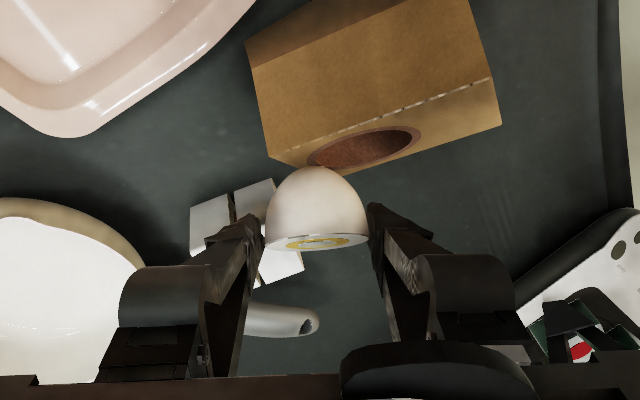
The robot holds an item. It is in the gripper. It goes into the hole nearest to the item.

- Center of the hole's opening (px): [363, 150]
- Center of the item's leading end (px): [311, 167]
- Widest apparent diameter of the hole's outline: 99 px
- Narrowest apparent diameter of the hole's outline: 29 px
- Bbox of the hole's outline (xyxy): [315, 130, 412, 167]
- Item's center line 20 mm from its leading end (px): [315, 218]
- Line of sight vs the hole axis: 73.2°
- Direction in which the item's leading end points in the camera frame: [-0.08, -0.97, 0.23]
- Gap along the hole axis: 3 mm
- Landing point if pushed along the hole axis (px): [309, 161]
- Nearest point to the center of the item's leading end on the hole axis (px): [365, 156]
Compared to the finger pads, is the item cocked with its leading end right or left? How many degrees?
3.3° left
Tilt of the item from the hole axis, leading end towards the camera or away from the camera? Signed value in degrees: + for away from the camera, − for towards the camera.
1.6
